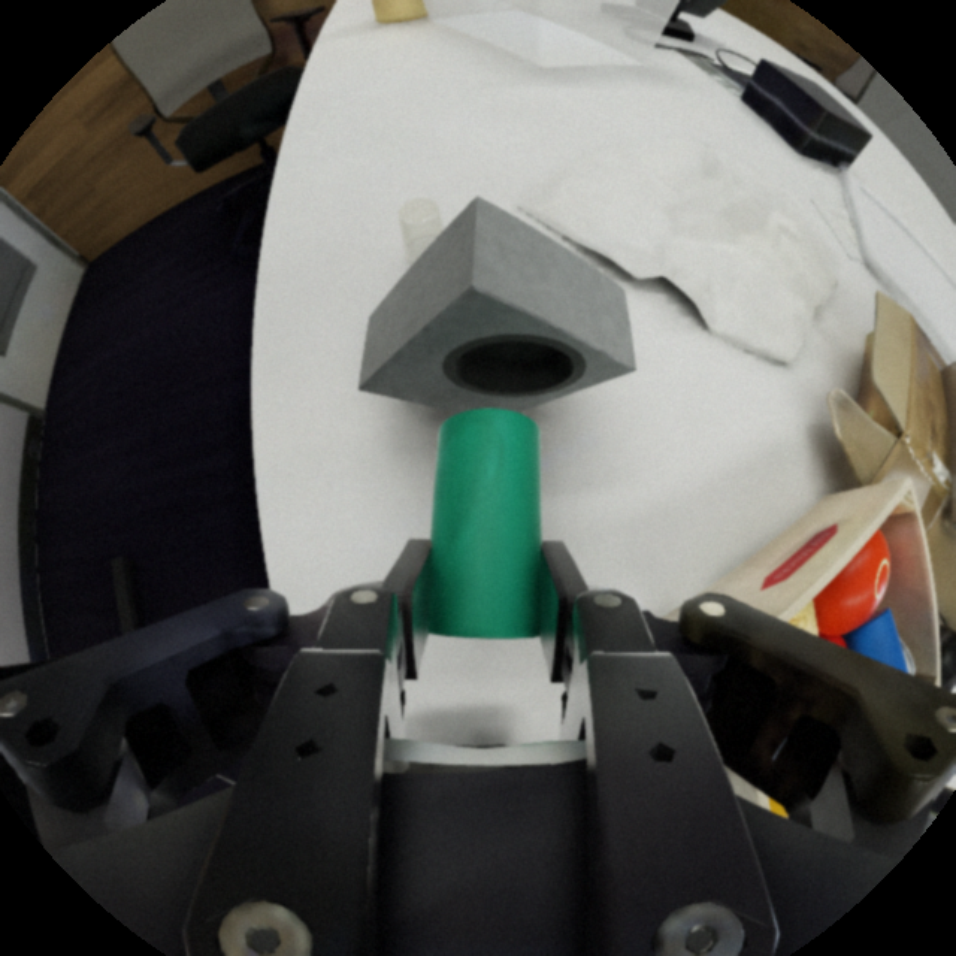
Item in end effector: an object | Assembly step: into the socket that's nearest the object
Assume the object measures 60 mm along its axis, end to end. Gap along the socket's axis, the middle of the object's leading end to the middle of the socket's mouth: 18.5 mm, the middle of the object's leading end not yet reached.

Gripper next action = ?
Tilt the object's back end 10.4° further from the camera, pivoting on its leading end. Move the object 7.3 mm to the right and 5.5 mm nearer to the camera. Then push it straight in.
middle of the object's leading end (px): (489, 432)
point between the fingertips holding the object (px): (485, 574)
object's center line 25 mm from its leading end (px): (487, 510)
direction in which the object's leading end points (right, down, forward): [0.03, -0.94, 0.35]
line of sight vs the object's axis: 63.0°
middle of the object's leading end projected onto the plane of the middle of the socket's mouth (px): (490, 377)
